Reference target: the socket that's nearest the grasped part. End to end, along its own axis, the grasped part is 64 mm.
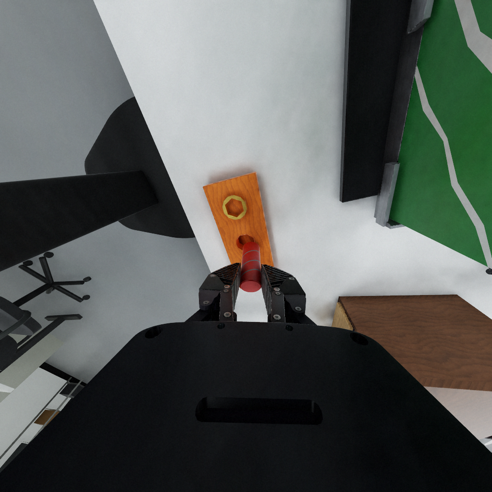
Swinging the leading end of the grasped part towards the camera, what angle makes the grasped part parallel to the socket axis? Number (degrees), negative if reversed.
-10
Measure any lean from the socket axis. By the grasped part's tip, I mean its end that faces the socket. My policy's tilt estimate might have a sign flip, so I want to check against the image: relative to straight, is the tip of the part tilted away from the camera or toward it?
The tip is tilted toward the camera.
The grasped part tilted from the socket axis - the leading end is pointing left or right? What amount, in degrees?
5° left
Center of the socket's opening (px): (245, 243)
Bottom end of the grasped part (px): (251, 247)
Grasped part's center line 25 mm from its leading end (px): (251, 260)
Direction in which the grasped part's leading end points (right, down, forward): [0.04, -0.66, 0.75]
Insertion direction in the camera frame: [0.11, -0.51, 0.85]
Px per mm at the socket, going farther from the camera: 0.6
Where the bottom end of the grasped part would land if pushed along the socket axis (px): (251, 246)
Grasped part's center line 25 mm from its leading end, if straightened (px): (249, 258)
